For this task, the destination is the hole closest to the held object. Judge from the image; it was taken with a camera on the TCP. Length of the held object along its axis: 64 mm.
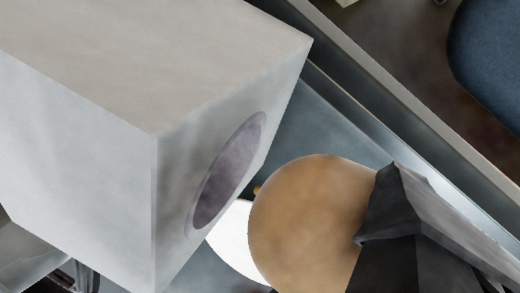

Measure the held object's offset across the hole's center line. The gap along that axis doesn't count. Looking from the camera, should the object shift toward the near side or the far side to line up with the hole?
Far side
